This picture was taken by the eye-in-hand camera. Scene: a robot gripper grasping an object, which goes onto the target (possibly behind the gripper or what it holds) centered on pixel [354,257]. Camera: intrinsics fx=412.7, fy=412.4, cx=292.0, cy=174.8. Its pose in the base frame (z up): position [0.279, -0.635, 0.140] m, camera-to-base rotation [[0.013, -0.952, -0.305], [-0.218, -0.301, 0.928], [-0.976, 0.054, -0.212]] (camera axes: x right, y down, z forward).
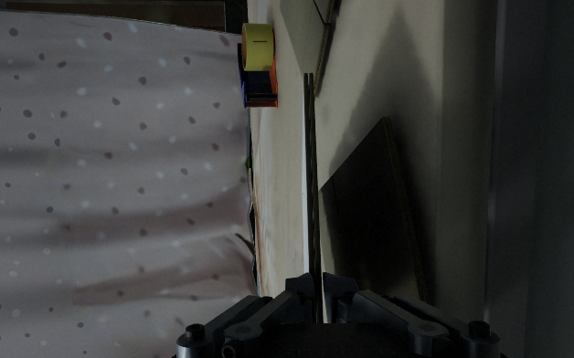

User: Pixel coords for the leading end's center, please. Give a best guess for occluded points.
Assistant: [313, 243]
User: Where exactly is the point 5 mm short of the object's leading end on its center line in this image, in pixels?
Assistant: [307, 243]
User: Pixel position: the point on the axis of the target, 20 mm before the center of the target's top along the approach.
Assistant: [333, 259]
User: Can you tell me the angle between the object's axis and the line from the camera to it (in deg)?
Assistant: 88°
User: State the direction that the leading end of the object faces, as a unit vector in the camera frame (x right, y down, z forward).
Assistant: [1.00, -0.02, -0.01]
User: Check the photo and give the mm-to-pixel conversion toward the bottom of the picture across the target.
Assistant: 1.1
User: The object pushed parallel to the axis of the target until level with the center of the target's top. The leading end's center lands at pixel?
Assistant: [366, 238]
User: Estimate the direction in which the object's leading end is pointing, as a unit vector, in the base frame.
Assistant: [0.03, -0.22, -0.97]
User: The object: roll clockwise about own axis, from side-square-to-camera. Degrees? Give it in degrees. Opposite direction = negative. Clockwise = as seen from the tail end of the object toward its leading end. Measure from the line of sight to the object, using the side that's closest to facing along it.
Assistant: -14
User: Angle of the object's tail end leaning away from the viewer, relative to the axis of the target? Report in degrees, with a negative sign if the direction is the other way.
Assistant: 12
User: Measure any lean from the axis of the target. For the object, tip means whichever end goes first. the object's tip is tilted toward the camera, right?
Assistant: yes
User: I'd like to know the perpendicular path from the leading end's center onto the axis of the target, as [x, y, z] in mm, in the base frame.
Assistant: [-30.2, 23.3, 0.0]
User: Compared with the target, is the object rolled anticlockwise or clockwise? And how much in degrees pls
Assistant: anticlockwise, 6°
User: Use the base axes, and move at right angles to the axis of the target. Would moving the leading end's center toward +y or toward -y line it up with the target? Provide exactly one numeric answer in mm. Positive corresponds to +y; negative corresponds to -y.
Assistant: 23.3
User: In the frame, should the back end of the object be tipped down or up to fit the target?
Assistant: down
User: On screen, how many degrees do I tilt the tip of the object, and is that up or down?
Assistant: 5°, up
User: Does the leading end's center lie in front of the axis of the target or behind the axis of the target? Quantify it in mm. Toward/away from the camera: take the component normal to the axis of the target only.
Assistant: Can't tell exactly from this view: somewhere between 44.0 mm in front and 33.0 mm in front. I'd look again from closer, or from another side.
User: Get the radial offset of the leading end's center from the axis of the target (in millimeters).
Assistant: 38.2 mm
